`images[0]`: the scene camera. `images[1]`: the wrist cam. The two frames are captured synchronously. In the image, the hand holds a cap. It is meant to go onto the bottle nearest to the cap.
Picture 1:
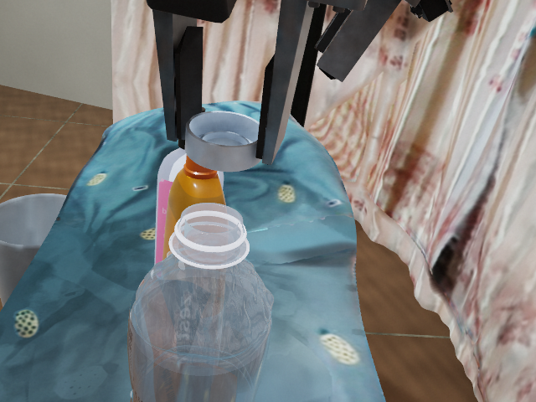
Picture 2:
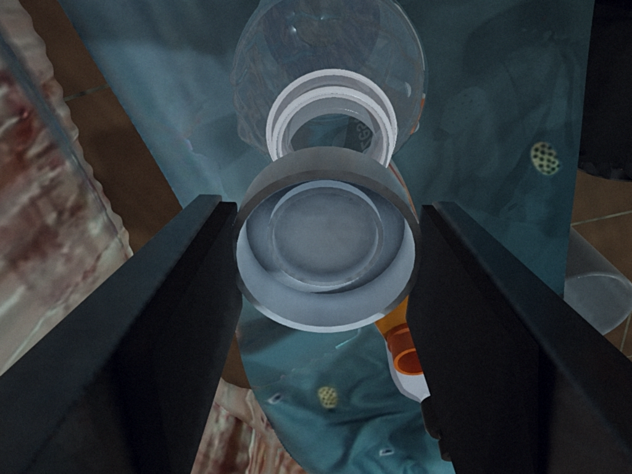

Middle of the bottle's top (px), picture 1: (212, 218)
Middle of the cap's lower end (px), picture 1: (223, 152)
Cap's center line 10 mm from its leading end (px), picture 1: (225, 132)
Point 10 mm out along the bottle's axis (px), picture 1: (214, 200)
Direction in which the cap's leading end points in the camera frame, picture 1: [-0.13, 0.82, 0.56]
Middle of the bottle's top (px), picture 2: (333, 159)
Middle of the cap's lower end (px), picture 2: (325, 227)
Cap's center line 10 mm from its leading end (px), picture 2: (325, 254)
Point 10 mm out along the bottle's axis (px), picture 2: (334, 176)
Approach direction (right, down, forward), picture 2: [0.00, -0.60, 0.80]
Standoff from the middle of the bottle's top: 36.2 mm
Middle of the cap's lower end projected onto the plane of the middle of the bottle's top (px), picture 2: (322, 150)
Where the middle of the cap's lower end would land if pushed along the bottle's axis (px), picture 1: (216, 222)
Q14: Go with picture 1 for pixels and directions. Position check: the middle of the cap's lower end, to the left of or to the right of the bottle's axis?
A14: Right
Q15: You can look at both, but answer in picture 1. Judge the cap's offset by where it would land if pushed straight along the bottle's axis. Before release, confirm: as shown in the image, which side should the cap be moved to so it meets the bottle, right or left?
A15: Left
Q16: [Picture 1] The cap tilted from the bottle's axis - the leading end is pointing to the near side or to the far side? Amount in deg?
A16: 6 deg to the far side
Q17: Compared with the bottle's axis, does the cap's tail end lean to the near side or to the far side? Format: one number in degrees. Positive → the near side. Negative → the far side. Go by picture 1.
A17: 6
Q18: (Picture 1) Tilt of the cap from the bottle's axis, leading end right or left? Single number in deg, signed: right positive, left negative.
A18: 0
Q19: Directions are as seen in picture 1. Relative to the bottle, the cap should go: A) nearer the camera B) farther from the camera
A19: B
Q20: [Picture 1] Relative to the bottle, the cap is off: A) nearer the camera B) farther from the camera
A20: A
